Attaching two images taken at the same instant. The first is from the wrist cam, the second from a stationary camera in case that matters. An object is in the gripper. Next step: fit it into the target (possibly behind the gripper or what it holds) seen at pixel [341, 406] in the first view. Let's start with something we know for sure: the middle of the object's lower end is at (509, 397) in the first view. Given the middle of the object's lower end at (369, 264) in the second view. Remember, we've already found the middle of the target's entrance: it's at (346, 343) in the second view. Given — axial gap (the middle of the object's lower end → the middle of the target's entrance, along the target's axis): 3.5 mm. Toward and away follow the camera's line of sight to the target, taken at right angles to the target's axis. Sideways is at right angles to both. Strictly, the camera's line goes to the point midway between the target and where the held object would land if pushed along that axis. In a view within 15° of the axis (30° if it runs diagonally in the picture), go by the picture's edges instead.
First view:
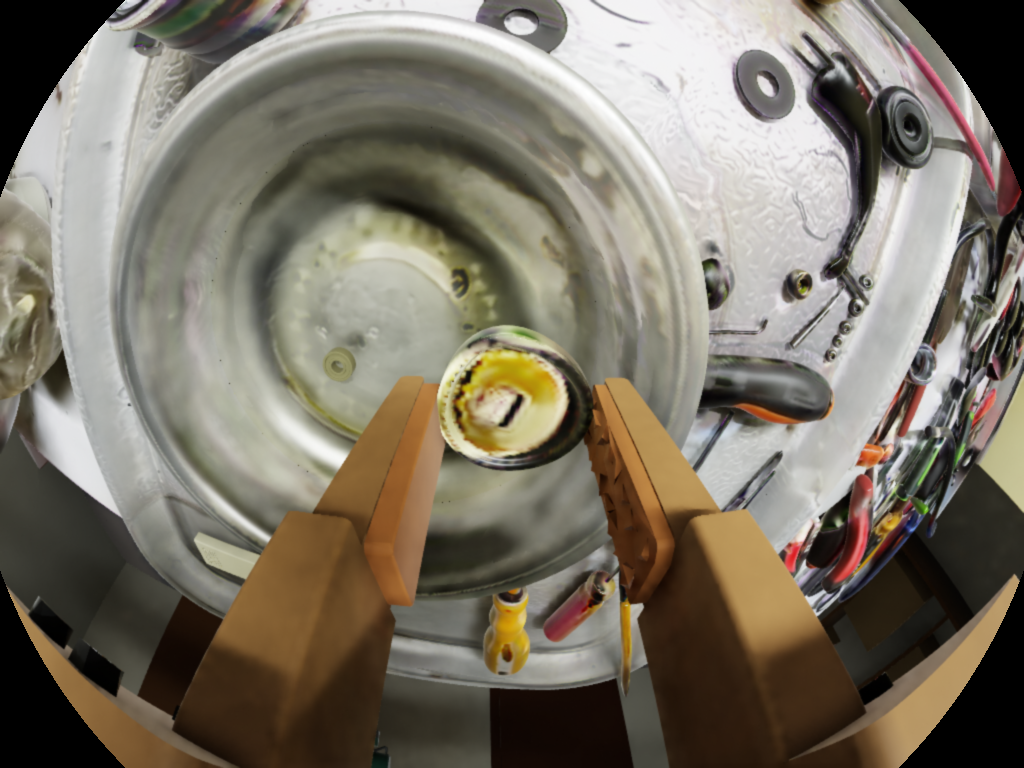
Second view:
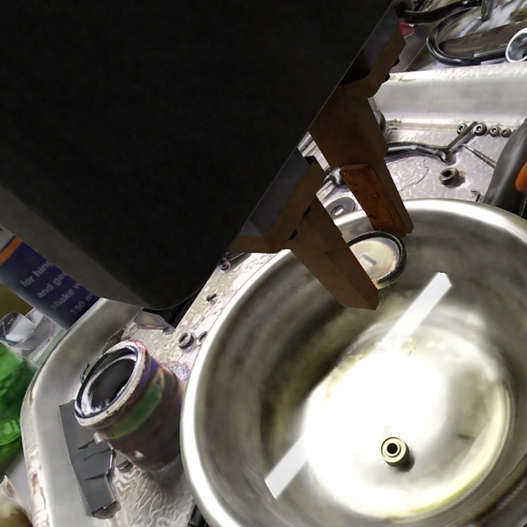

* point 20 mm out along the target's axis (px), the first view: (301, 475)
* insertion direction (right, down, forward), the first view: [-0.04, -0.47, 0.88]
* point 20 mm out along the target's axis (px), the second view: (319, 308)
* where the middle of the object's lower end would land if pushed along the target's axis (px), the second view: (373, 270)
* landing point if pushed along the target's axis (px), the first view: (509, 388)
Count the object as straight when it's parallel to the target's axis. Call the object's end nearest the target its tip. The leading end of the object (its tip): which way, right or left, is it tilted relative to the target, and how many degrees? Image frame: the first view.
Left, 1.8°
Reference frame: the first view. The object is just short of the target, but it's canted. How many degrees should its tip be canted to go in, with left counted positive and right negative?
-1.8°
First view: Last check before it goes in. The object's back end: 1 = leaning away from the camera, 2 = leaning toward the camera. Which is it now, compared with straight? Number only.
1
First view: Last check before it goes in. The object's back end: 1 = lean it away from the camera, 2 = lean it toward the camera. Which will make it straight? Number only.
2
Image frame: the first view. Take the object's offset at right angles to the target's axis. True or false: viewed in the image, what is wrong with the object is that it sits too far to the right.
True
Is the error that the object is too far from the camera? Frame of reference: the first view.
No
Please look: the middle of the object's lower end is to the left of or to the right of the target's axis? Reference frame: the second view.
right
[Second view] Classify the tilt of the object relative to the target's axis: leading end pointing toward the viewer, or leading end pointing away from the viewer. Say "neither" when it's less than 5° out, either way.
away
